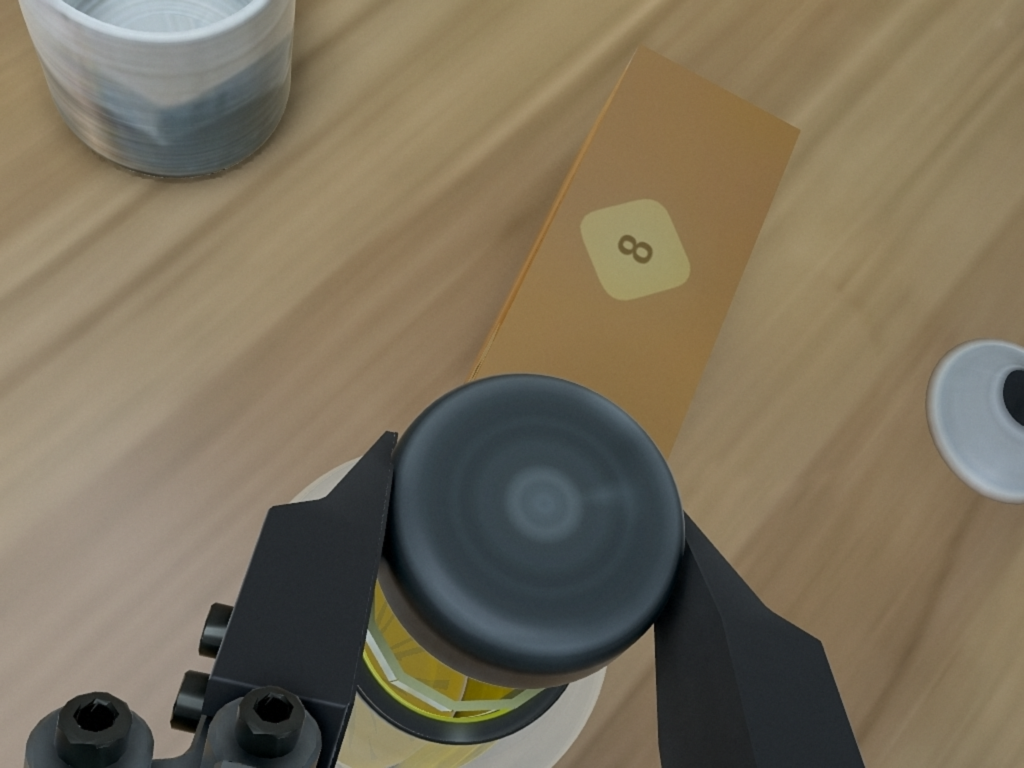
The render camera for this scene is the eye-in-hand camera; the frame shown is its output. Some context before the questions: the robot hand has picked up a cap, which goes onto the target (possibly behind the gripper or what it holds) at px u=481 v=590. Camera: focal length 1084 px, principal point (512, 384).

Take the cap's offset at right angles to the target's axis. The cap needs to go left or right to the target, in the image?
Left
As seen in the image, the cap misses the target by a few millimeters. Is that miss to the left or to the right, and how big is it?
To the right, 1.9 mm
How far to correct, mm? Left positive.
1.9 mm
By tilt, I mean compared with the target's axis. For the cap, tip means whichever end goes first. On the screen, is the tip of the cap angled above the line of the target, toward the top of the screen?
No
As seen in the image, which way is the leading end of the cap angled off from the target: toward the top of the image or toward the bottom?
bottom
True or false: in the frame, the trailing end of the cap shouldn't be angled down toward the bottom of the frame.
False
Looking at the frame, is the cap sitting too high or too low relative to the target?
Too high
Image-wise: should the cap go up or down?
Down
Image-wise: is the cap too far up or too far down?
Too far up
